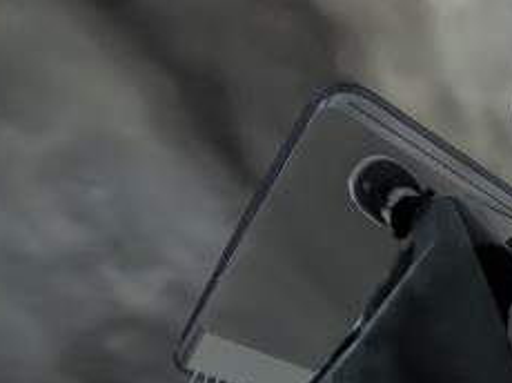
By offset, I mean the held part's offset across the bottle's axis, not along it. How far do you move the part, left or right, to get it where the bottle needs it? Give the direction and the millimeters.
6 mm left
